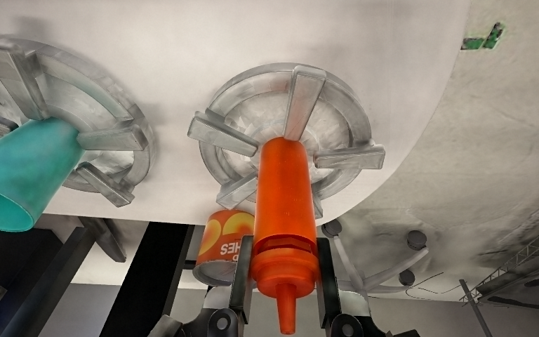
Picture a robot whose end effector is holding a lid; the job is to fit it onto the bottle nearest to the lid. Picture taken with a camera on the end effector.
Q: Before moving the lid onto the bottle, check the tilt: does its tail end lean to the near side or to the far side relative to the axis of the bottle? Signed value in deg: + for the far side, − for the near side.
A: 1

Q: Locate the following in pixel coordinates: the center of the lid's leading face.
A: [285, 264]

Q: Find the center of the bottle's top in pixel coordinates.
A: [285, 258]

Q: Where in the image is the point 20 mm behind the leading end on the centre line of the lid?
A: [285, 307]

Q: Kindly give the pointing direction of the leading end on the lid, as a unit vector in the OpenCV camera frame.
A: [0.04, -0.69, 0.72]

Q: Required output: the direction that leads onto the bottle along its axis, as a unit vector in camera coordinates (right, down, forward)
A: [0.04, -0.69, 0.73]

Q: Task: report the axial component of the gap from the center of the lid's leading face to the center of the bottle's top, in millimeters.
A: 3.1

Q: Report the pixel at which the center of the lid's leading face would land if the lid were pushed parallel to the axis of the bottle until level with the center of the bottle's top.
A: [285, 258]
